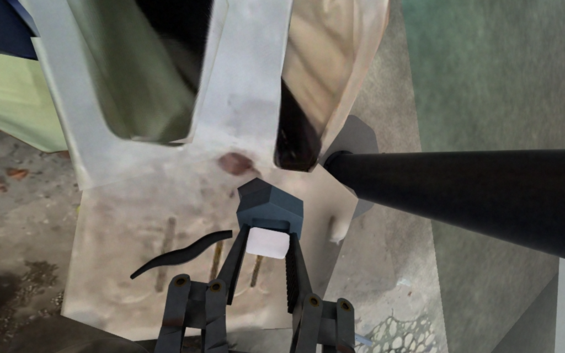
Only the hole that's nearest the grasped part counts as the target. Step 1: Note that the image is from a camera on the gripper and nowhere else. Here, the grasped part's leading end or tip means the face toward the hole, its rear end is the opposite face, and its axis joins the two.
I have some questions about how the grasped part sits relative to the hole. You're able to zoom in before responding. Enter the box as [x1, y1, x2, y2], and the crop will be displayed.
[220, 180, 320, 280]
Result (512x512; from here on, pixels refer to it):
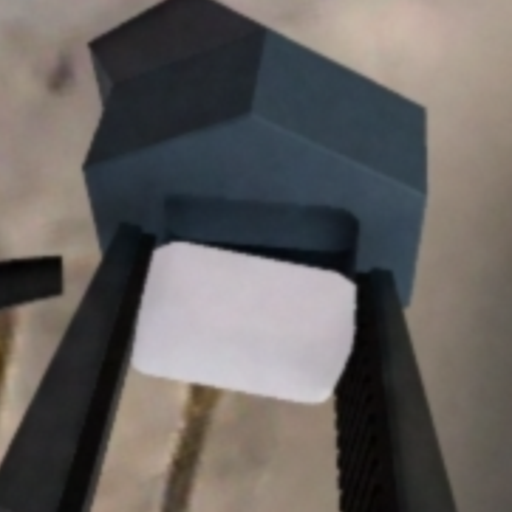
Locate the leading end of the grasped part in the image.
[249, 285]
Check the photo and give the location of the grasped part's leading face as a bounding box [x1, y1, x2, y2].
[149, 233, 355, 332]
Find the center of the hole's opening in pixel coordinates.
[254, 243]
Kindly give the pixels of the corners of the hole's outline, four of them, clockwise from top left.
[146, 191], [361, 209], [354, 291], [159, 274]
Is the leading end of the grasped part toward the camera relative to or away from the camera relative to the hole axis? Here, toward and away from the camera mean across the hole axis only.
toward
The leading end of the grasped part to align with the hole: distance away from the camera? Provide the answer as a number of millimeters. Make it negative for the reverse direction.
2.8
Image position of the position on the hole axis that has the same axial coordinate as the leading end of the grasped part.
[246, 293]
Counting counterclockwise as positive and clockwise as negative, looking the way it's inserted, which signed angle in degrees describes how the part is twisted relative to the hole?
-12°
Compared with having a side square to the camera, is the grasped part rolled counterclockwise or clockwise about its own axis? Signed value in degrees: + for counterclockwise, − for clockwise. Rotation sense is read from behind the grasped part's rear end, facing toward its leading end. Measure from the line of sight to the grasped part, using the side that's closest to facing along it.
-6
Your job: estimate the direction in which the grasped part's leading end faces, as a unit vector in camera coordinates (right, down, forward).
[0.06, -0.62, 0.78]
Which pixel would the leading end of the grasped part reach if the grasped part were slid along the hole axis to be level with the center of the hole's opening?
[257, 235]
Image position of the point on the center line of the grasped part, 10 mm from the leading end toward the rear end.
[242, 332]
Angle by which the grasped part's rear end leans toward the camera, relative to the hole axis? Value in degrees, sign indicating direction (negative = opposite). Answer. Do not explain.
0
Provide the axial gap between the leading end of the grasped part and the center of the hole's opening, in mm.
11.6 mm
